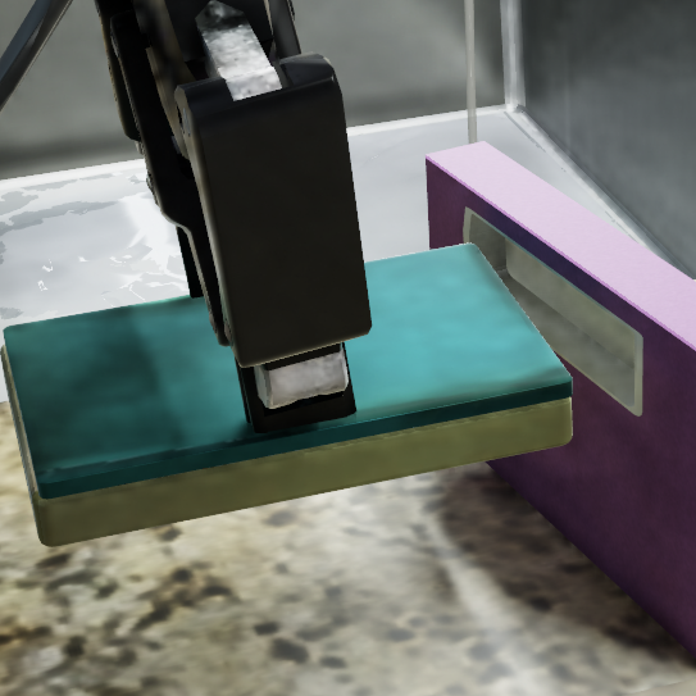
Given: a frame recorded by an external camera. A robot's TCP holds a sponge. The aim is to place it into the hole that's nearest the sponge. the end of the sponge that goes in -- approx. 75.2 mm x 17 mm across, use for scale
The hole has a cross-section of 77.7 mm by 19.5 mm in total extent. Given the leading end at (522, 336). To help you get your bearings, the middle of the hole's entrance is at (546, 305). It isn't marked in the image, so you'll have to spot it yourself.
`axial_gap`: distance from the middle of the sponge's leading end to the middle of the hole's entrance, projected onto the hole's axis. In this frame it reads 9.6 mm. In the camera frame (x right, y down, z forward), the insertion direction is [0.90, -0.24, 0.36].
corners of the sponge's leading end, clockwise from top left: (473, 239), (575, 378), (577, 445), (476, 299)
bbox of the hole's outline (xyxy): [468, 210, 634, 411]
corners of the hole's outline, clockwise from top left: (468, 210), (634, 332), (634, 411), (470, 282)
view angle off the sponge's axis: 75 degrees
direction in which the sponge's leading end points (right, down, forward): [0.96, -0.18, 0.20]
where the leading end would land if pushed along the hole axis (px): (558, 326)
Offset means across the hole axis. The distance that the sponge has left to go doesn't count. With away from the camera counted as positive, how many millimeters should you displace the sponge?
3.0 mm
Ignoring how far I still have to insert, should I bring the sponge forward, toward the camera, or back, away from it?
I should bring it back.
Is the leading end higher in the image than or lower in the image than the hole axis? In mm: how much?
lower, 5.5 mm
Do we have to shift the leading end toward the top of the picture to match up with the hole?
yes
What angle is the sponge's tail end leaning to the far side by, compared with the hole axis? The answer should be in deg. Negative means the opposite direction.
10
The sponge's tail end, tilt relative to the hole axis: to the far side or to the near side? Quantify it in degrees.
far side, 10 degrees
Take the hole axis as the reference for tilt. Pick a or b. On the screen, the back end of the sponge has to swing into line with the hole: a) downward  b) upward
a
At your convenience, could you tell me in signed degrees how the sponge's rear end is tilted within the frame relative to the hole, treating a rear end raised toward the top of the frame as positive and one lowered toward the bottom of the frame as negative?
+4°
